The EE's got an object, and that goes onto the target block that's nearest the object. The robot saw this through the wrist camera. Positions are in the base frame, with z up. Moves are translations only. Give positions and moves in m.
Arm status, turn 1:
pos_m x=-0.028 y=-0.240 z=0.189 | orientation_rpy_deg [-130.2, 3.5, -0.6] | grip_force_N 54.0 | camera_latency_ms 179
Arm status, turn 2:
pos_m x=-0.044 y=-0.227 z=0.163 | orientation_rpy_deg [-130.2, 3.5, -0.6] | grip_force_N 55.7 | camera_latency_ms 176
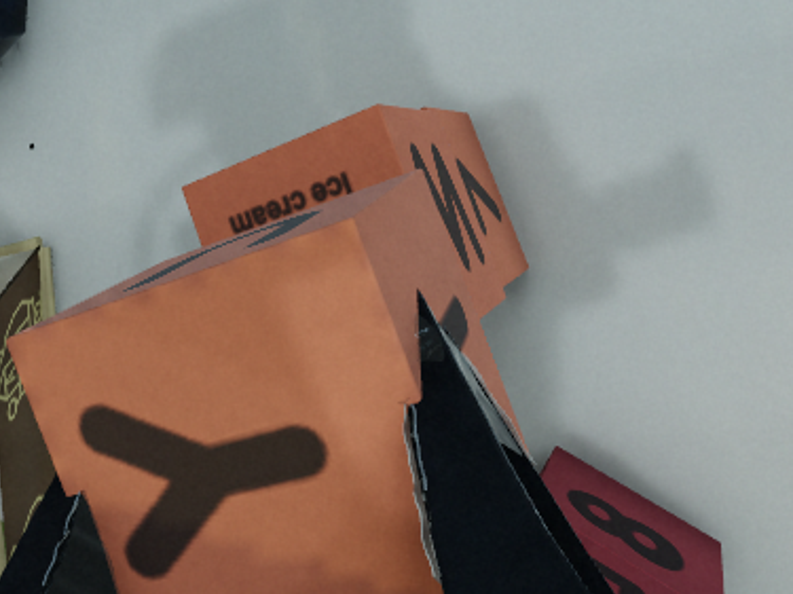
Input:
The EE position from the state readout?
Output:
x=-0.044 y=-0.227 z=0.163
